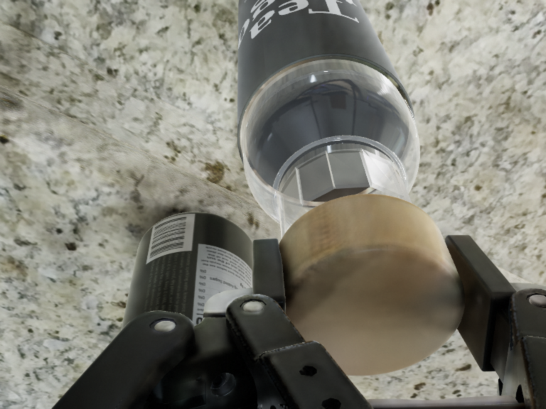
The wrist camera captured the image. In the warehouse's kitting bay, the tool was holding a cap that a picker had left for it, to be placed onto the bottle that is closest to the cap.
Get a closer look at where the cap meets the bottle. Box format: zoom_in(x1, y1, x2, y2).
zoom_in(200, 90, 500, 390)
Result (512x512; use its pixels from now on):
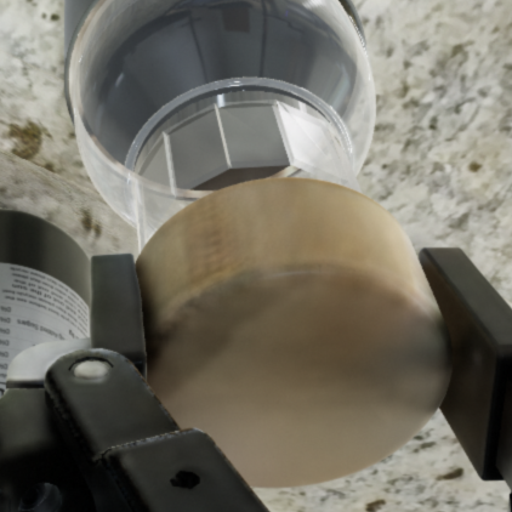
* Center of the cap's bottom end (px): (271, 293)
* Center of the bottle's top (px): (255, 255)
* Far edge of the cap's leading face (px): (294, 388)
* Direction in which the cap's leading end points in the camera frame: [-0.03, -0.59, 0.81]
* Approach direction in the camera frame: [-0.05, -0.60, 0.80]
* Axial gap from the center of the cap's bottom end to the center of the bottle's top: 12.7 mm
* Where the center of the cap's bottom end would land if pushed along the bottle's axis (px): (259, 245)
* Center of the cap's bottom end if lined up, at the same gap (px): (267, 302)
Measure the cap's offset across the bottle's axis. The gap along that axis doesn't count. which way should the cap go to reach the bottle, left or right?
left
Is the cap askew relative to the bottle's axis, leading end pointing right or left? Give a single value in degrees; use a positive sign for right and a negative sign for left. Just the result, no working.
1
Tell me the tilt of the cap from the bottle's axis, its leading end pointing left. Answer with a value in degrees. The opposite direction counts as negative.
-1
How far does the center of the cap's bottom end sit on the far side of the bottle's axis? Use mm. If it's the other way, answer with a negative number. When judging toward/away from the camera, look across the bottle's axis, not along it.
-2.1
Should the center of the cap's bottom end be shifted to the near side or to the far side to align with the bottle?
Far side
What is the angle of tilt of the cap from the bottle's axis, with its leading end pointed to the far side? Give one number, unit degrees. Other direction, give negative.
1
